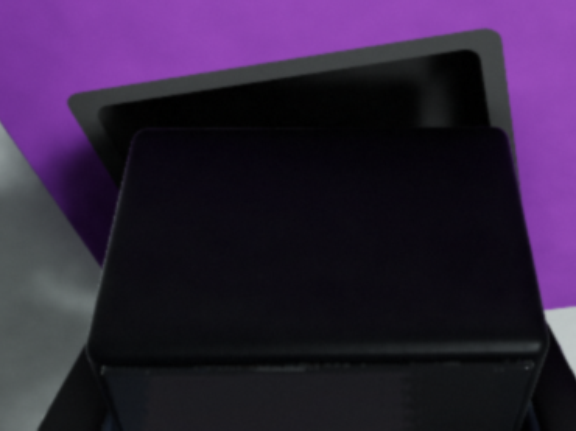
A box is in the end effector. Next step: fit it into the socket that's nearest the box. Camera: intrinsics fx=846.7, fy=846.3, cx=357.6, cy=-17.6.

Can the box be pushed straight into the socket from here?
Not yet. Roll the box 12° counterclockwise, as seen from its back end. Move the box 4 mm toward the camera. Then guide it straight in.
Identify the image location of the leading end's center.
[322, 232]
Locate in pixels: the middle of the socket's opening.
[325, 202]
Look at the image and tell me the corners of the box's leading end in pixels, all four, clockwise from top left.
[132, 122], [508, 120], [467, 316], [178, 320]
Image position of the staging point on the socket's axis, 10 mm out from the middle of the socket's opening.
[325, 263]
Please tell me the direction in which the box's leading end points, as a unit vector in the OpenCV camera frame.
[-0.02, -0.65, 0.76]
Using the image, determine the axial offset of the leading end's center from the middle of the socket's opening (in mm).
2 mm
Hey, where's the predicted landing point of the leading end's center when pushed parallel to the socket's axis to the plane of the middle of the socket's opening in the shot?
[323, 219]
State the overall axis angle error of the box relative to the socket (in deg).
1°
